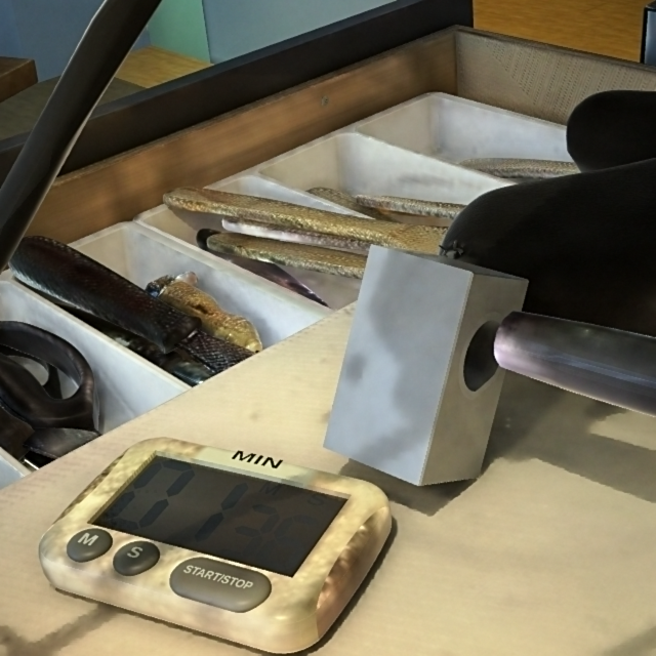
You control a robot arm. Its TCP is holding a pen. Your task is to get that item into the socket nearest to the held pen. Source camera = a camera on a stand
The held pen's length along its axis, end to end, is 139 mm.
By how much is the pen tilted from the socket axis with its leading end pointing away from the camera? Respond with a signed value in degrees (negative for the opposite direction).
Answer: 1

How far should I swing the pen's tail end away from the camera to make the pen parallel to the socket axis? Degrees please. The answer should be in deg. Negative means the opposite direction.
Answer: 1

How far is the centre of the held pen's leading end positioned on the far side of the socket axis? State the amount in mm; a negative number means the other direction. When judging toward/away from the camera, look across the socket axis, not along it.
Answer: -7.2

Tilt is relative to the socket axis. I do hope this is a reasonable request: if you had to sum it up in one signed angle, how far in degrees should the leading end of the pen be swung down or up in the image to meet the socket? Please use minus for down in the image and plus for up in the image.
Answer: +2°
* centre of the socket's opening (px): (483, 355)
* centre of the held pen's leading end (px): (508, 338)
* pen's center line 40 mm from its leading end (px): (648, 375)
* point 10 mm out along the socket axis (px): (515, 366)
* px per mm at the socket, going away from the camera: 1.7
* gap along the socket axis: 9.0 mm
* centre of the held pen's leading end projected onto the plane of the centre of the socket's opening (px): (479, 329)
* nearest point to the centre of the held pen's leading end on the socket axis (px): (512, 365)
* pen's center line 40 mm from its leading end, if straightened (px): (647, 381)
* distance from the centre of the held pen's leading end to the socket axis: 9.7 mm
